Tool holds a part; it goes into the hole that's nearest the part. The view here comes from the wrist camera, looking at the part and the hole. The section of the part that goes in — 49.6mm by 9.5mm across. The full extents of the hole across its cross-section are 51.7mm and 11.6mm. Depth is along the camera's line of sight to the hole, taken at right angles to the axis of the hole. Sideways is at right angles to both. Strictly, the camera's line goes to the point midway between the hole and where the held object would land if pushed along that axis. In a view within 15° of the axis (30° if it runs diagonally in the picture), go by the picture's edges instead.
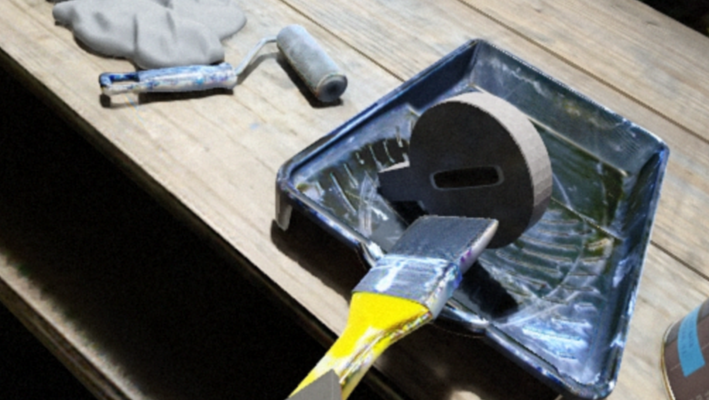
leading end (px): [458, 219]
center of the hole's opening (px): [464, 178]
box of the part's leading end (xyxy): [422, 214, 499, 225]
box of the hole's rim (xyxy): [434, 166, 498, 188]
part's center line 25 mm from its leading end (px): [436, 247]
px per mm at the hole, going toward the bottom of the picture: 1.7
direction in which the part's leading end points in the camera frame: [0.49, -0.50, 0.72]
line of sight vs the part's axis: 46°
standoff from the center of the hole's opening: 27.1 mm
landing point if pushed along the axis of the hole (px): [487, 201]

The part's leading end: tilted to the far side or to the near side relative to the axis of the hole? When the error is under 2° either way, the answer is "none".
far side

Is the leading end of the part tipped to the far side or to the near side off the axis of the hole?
far side

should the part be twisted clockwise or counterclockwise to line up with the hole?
counterclockwise

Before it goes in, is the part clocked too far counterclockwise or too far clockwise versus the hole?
clockwise

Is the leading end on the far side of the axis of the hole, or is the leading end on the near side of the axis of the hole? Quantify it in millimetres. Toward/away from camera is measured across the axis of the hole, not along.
7.0 mm to the near side

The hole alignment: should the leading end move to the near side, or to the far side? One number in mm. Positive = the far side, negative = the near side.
+7.0

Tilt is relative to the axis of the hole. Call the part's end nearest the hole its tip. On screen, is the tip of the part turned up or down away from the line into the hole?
up
